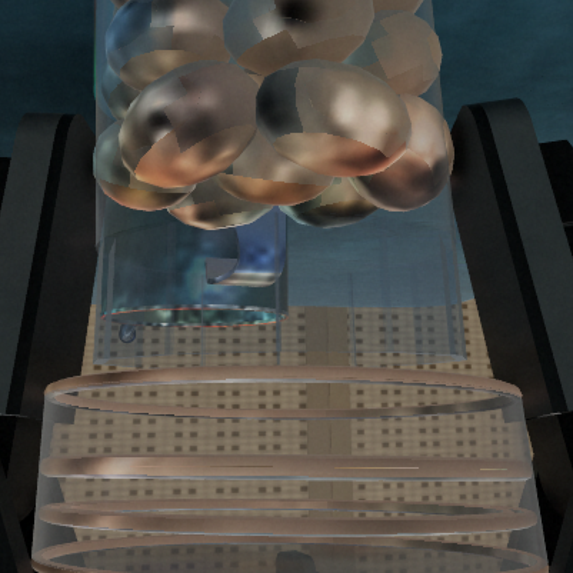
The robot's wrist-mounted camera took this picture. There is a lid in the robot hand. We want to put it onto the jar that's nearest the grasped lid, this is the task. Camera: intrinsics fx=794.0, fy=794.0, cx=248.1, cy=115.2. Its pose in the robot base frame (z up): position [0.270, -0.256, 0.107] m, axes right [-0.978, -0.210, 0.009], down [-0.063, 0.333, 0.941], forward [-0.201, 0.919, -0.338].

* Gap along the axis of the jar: 4 mm
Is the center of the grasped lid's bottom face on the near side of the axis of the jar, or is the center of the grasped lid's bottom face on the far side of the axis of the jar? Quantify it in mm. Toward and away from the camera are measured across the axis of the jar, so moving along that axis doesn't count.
Can't tell exactly from this view: somewhere between 17 mm to the near side and 1 mm to the far side. I'd look again from closer, or from another side.
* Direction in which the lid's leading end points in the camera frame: [0.01, -0.91, 0.41]
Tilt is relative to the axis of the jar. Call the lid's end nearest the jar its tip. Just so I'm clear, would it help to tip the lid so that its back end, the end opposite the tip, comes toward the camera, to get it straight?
No
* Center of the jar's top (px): (278, 362)
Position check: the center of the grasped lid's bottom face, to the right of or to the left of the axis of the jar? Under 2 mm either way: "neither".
neither
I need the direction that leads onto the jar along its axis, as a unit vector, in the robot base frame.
[0.00, 0.00, -1.00]
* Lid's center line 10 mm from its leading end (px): (281, 484)
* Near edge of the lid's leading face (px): (280, 363)
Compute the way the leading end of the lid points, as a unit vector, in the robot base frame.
[-0.03, 0.07, -1.00]
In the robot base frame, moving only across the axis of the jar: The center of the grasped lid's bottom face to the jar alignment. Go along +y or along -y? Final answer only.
+y
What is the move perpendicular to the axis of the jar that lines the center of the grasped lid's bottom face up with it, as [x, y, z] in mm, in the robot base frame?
[-2.0, 8.4, 0.0]
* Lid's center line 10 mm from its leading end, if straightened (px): (282, 484)
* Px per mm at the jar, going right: 7.6
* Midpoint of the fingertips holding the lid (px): (273, 143)
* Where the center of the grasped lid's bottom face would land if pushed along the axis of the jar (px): (279, 358)
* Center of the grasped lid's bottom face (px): (280, 392)
